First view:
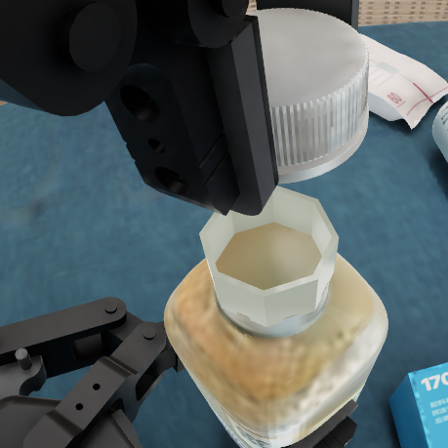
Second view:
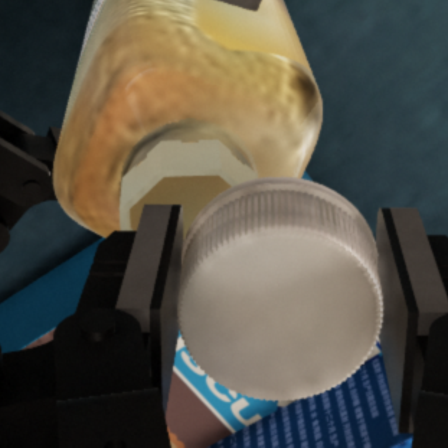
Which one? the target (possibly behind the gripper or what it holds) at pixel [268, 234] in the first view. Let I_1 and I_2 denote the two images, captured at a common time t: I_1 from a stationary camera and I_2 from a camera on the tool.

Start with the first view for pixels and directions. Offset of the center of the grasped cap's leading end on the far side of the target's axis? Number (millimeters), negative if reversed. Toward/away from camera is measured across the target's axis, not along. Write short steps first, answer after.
The first view: leading end at [280, 118], target at [268, 234]
The second view: leading end at [279, 265], target at [193, 233]
Let g be the gap along the axis, d the offset away from the first view's camera, and s the offset to the right in the first view
s ≈ 3.7 mm
In the first view it looks 24.4 mm out along the axis: 0.61 g + 0.79 d - 0.02 s = 24.4
In the second view it looks 7.1 mm out along the axis: 0.49 g - 0.37 d + 0.79 s = 7.1
Solving: g = 20.2 mm, d = 15.4 mm
Final answer: 15.4

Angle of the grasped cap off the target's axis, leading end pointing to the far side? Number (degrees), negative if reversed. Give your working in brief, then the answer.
If it were straight, the grasped cap would be seen about 53° from end-on
It's seen about 48° from end-on
Its tail end leans 53 - 48 = 5° to the near side, so its leading end points to the far side
Final answer: 5

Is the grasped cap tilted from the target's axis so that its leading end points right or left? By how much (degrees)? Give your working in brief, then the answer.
Leading end at [280, 118]
10 mm back along its center line: [276, 81]
If it were straight, that would be at [279, 79]
The difference has a component of 3.0 px left
At about 5.08 px/mm, that's 3.0 / 5.08 = 0.6 mm
Its tail end leans asin(0.6 / 10) = 3° that way, so its leading end points right
Final answer: Right, 3 deg
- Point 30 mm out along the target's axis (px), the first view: [261, 128]
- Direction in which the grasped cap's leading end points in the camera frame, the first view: [0.06, 0.52, 0.85]
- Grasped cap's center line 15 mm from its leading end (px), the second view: [280, 309]
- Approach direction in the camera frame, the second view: [-0.12, -0.37, 0.92]
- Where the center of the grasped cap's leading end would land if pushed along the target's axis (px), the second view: [268, 213]
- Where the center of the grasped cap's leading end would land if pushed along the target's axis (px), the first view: [282, 183]

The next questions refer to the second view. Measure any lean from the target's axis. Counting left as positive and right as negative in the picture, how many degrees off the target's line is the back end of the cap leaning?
5°

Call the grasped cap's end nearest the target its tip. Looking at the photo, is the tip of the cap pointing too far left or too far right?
It's pointing too far right.
